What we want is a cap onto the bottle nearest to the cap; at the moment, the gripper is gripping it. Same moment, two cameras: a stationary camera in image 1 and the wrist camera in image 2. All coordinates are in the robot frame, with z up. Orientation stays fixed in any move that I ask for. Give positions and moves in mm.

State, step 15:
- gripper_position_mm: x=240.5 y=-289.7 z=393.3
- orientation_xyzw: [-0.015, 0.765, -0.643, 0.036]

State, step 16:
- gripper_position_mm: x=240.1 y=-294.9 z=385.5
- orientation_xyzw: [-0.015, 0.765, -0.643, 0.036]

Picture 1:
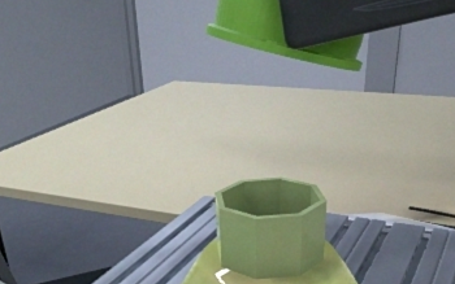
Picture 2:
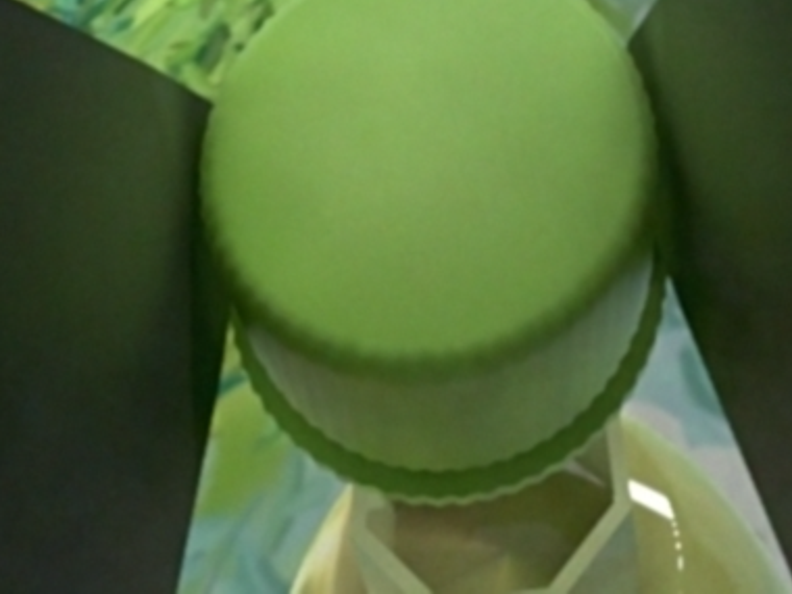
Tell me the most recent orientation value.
[-0.015, 0.765, -0.643, 0.036]

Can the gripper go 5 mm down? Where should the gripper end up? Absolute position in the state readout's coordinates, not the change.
x=240.1 y=-294.9 z=380.5

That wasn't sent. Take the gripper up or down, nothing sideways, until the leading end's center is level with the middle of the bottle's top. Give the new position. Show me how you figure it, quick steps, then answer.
Now at x=240.1 y=-294.9 z=385.5
Move by x=0.0 y=0.0 z=-31.8
x: 240.1 + 0.0 = 240.1
y: -294.9 + 0.0 = -294.9
z: 385.5 - 31.8 = 353.7
Answer: x=240.1 y=-294.9 z=353.7
